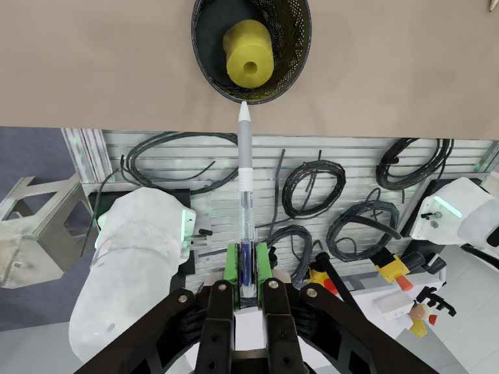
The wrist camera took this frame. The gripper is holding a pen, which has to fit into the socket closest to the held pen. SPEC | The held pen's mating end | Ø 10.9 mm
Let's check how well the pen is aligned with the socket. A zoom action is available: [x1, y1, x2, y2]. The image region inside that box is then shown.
[180, 30, 310, 160]
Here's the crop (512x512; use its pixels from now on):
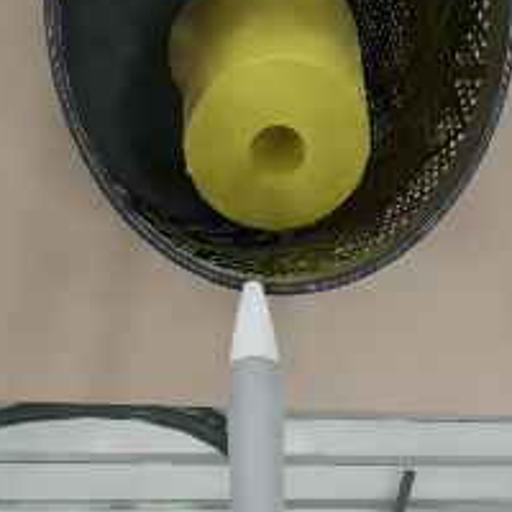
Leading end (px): (252, 284)
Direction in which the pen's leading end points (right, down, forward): [-0.02, -1.00, 0.04]
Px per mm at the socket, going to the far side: 4.3
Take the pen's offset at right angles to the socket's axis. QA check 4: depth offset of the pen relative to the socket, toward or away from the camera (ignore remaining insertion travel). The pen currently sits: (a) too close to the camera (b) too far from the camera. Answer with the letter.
a
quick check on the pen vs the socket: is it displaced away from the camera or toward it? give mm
toward the camera, 2.8 mm
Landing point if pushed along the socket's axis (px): (247, 141)
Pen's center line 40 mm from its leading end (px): (257, 492)
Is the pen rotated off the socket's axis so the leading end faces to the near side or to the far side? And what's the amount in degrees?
Near side, 22.8°
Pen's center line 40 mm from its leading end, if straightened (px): (259, 456)
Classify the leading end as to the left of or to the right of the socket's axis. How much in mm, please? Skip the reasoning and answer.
Left, 6.2 mm
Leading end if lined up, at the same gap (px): (285, 293)
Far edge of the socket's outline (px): (278, 177)
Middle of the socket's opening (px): (277, 152)
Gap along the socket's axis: 41.1 mm
